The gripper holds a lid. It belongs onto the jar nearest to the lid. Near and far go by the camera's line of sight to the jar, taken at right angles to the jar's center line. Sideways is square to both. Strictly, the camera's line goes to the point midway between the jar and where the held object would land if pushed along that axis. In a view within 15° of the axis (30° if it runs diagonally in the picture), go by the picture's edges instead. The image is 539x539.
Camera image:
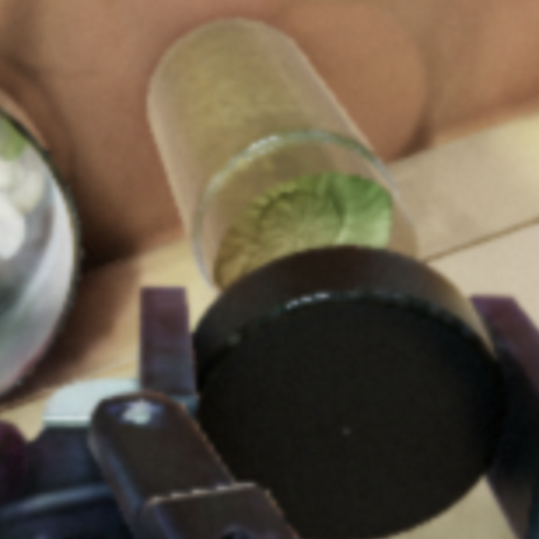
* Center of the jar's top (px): [299, 234]
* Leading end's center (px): [333, 375]
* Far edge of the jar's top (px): [332, 303]
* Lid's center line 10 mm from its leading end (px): [343, 419]
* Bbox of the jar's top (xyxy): [208, 150, 390, 312]
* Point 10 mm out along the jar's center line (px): [312, 259]
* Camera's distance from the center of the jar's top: 21.8 cm
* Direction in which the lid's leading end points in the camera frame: [-0.02, -0.48, 0.88]
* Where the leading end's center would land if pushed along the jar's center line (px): [250, 196]
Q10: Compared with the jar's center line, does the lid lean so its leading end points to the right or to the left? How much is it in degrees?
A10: 7° right
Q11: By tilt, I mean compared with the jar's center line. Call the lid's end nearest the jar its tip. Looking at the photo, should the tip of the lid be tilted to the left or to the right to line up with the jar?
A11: To the left.
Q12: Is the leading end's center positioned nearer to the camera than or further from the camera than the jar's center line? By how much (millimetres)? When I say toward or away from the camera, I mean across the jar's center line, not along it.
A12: 12.9 mm nearer
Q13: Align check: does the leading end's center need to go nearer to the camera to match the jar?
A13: No
